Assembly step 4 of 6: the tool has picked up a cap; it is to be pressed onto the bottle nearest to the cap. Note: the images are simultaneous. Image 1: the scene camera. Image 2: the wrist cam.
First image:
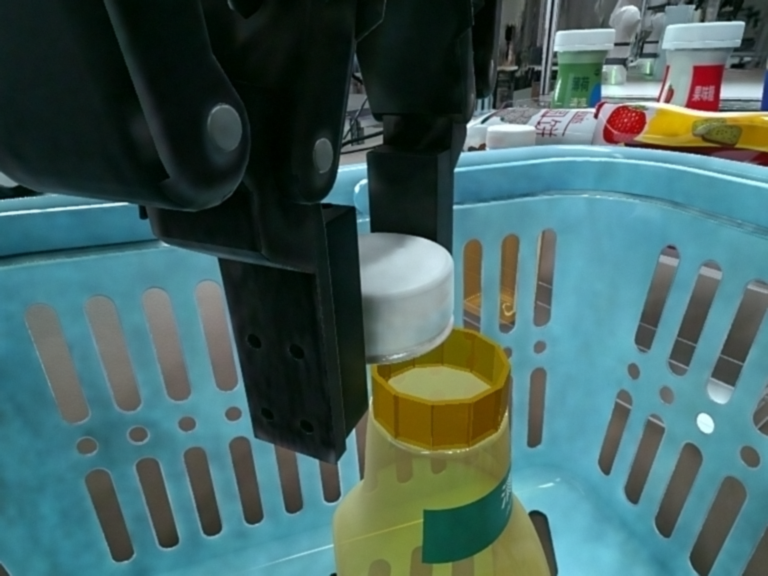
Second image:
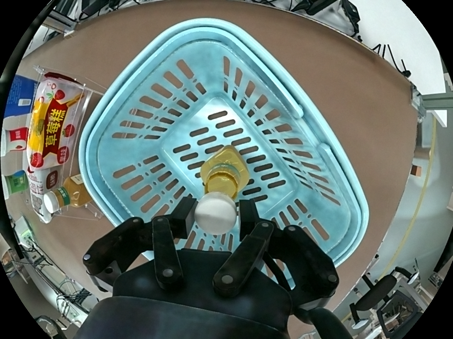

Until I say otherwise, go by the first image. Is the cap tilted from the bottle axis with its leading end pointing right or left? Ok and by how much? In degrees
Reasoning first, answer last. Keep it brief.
Leading end at x=375, y=320
10 mm back along its center line: x=373, y=285
If it were straight, that would be at x=373, y=285
The difference has a component of 0.3 px left
At about 4.12 px/mm, that's 0.3 / 4.12 = 0.1 mm
Its back end leans asin(0.1 / 10) = 1° that way, so its leading end points right
=> 1° right
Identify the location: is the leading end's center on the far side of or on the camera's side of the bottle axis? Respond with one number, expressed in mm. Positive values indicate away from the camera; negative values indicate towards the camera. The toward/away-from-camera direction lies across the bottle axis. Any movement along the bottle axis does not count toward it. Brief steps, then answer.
The first image: leading end at x=375, y=320, bottle at x=438, y=359
The second image: leading end at x=217, y=209, bottle at x=220, y=191
Let g be the gap along the axis, d the offset away from the first image's camera, and s the offset to the right in the first image
s ≈ -15.4 mm
In the first image it looks 9.0 mm out along the axis: 0.83 g + 0.56 d + 0.04 s = 9.0
In the second image it looks 0.7 mm across the axis (right is positive): -0.82 d - 0.57 s = 0.7
Solving: g = 4.9 mm, d = 9.9 mm
=> 9.9
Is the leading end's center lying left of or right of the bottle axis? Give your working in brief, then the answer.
Leading end at x=375, y=320, bottle at x=438, y=359
Gap along the axis ≈ 5.0 mm
Pushed straight on, it lands at x=376, y=337
Its miss has a component of 62.5 px left
Scale that way ≈ 4.07 px/mm
Offset = 62.5 / 4.07 = 15.4 mm
=> Left
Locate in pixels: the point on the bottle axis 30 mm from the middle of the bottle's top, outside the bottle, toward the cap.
x=441, y=240
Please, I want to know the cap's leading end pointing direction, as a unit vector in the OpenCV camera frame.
[0.04, 0.90, 0.44]
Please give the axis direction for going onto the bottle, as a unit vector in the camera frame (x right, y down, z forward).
[0.03, 0.90, 0.44]
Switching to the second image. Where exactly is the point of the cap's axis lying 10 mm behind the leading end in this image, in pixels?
x=216, y=214
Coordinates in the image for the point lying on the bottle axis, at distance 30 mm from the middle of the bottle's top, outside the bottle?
x=217, y=203
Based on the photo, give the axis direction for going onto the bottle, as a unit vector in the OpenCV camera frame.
[0.05, -0.20, 0.98]
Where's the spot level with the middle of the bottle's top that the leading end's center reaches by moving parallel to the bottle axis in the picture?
x=217, y=207
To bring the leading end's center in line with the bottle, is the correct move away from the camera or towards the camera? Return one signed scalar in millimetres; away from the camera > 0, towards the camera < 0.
-18.3
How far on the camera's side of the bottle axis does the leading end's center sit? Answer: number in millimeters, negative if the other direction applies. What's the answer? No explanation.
-18.3
